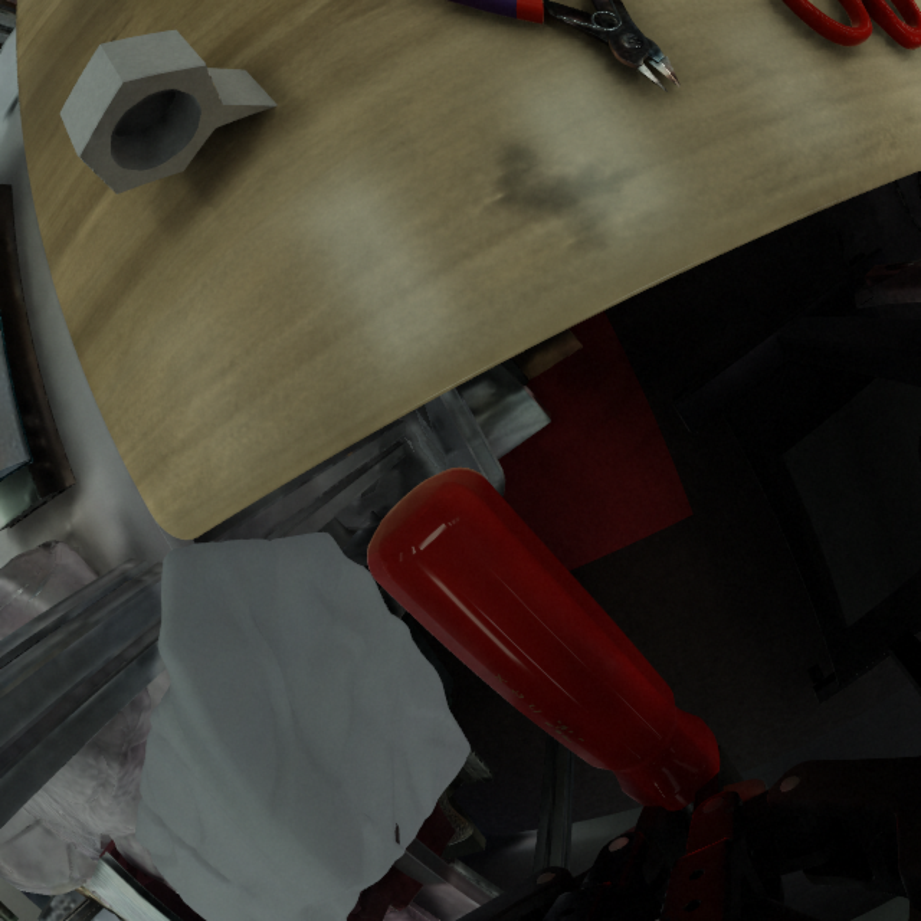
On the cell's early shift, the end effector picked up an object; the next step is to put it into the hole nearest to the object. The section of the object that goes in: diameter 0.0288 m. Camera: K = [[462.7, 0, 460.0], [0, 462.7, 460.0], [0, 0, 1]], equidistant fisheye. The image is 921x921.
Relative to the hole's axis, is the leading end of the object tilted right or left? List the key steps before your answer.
Leading end at [402, 499]
50 mm back along its center line: [562, 662]
If it were straight, that would be at [546, 674]
The difference has a component of 20.0 px right
At about 4.55 px/mm, that's 20.0 / 4.55 = 4.4 mm
Its rear end leans asin(4.4 / 50) = 5° that way, so its leading end points left
Answer: left
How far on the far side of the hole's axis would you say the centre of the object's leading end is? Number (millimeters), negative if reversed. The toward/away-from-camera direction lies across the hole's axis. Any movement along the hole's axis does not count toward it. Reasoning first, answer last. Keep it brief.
Leading end at [402, 499], hole at [156, 131]
Gap along the axis ≈ 127.3 mm
Pushed straight in, it lands at [126, 101]
Its miss has a component of 42.2 px towards the camera
Scale that way ≈ 2.37 px/mm
Offset = 42.2 / 2.37 = 17.8 mm
Answer: -17.8
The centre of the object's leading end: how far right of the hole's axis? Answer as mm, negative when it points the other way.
-2.6
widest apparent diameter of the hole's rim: 103 px
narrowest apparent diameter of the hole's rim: 64 px
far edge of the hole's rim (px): [172, 157]
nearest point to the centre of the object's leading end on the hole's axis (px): [406, 484]
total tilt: 5 deg
